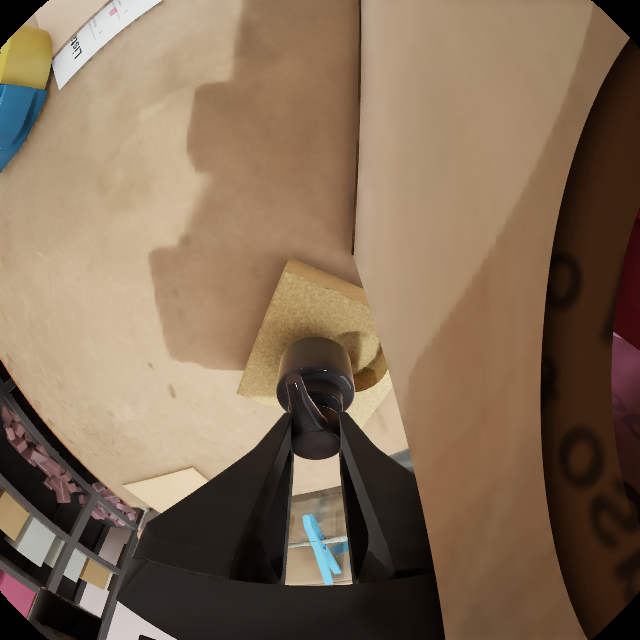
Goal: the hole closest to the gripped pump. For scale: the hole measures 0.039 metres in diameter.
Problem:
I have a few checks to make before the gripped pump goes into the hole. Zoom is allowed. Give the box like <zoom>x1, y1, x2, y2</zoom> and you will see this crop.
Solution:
<zoom>160, 290, 420, 550</zoom>
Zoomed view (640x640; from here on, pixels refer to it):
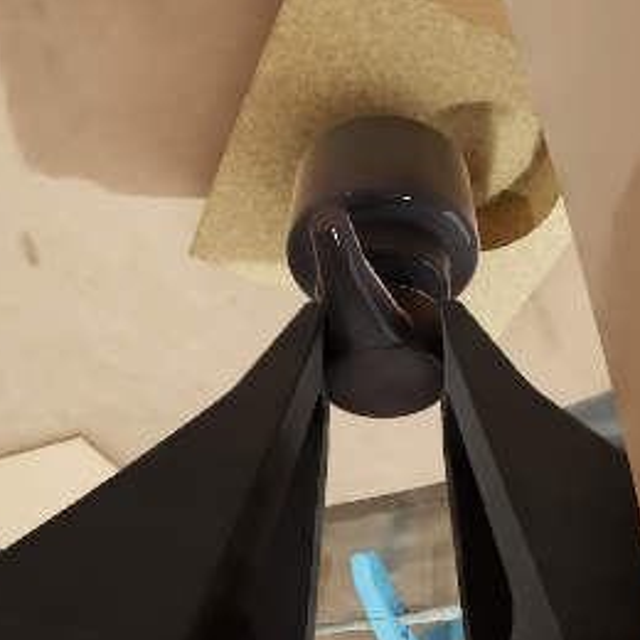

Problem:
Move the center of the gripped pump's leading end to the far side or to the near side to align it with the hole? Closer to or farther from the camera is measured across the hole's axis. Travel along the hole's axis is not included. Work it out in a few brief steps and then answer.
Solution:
Leading end at [382, 187], hole at [475, 182]
Gap along the axis ≈ 6.4 mm
Pushed straight in, it lands at [383, 170]
Its miss has a component of 18.6 px to the near side
Scale that way ≈ 3.93 px/mm
Offset = 18.6 / 3.93 = 4.7 mm
Answer: Far side

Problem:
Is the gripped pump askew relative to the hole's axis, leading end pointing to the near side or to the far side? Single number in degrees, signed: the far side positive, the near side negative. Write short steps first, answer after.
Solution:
If it were straight, the gripped pump would be seen about 34° from end-on
It's seen about 38° from end-on
Its tail end leans 38 - 34 = 4° to the far side, so its leading end points to the near side
Answer: -4

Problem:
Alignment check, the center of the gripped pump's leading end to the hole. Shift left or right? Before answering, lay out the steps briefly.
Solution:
Leading end at [382, 187], hole at [475, 182]
Gap along the axis ≈ 6.4 mm
Pushed straight in, it lands at [383, 170]
Its miss has a component of 91.1 px left
Scale that way ≈ 4.72 px/mm
Offset = 91.1 / 4.72 = 19.3 mm
Answer: Right

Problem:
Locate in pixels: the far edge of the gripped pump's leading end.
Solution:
[390, 250]

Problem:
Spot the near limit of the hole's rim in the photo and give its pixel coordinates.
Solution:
[471, 101]

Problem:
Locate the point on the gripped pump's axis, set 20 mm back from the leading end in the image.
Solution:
[382, 255]

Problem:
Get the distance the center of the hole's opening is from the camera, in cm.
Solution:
15.3 cm

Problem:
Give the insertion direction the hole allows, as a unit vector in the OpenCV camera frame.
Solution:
[0.00, -0.42, 0.91]

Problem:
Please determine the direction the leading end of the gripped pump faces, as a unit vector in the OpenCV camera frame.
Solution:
[-0.02, -0.49, 0.87]
